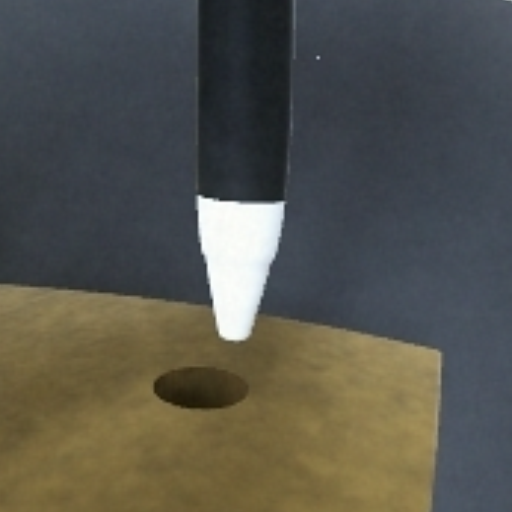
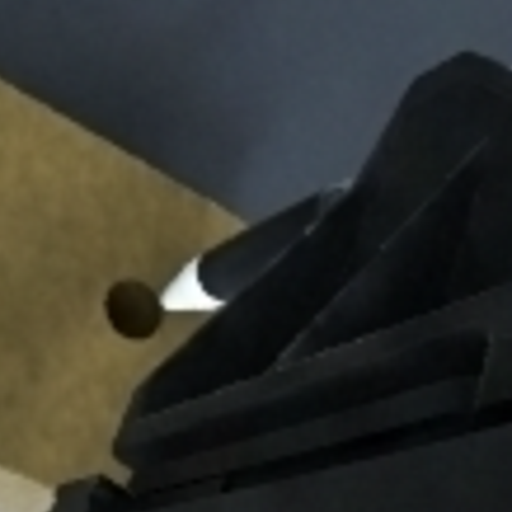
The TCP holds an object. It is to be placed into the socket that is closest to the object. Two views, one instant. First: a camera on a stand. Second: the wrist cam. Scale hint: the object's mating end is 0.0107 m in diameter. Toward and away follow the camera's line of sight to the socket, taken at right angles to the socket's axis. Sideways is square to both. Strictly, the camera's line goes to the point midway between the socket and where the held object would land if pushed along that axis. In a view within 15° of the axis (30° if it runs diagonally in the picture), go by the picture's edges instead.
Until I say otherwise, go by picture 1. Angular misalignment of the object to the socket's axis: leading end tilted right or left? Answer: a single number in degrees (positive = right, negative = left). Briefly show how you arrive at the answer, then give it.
Leading end at (234, 335)
30 mm back along its center line: (244, 100)
If it were straight, that would be at (239, 99)
The difference has a component of 5.0 px right
At about 8.9 px/mm, that's 5.0 / 8.9 = 0.6 mm
Its tail end leans asin(0.6 / 30) = 1° that way, so its leading end points left
Answer: -1
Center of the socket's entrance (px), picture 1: (200, 386)
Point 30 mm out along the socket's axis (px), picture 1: (203, 160)
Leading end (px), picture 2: (169, 300)
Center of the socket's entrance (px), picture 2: (133, 309)
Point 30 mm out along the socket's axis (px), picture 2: (211, 265)
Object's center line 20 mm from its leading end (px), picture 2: (224, 273)
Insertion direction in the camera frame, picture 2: [-0.57, 0.27, 0.78]
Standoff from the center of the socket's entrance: 7.4 mm
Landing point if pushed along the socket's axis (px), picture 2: (151, 310)
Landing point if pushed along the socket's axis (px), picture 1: (231, 387)
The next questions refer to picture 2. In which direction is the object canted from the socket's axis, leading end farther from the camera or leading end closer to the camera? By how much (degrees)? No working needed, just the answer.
0°
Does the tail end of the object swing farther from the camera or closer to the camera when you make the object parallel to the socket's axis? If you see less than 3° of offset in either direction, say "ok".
ok
